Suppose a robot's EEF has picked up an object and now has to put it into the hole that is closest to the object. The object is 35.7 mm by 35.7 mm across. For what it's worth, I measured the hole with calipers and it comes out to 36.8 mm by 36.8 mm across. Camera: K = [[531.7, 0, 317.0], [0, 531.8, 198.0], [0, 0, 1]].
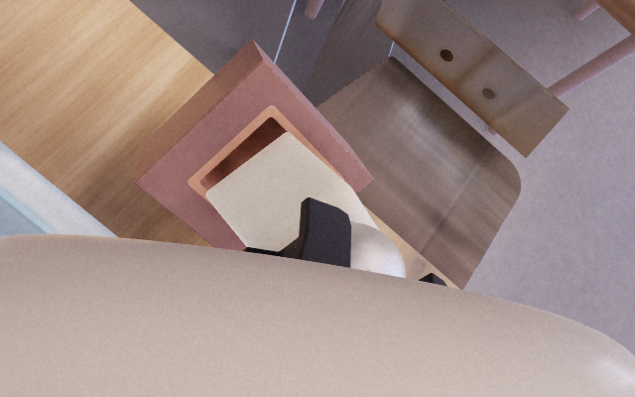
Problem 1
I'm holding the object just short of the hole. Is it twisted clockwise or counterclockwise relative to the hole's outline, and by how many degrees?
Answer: Clockwise, 10 degrees.
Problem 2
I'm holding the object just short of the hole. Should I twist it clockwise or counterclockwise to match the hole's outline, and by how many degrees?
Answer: Counterclockwise, 10 degrees.
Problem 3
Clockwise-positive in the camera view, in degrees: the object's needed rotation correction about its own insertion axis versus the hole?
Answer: -10°
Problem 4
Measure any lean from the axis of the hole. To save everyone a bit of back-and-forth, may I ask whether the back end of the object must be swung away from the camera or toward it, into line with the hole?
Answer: Away
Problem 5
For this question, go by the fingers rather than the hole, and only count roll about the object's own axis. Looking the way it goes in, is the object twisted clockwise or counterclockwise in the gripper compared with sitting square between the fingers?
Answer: It's twisted clockwise in the gripper.
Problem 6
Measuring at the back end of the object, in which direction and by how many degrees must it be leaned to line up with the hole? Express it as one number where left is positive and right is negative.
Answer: +11°
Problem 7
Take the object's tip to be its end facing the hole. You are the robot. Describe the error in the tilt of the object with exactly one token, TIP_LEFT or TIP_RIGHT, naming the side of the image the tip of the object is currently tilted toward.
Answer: TIP_LEFT
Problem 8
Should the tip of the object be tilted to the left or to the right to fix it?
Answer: The tip should be tilted to the right.
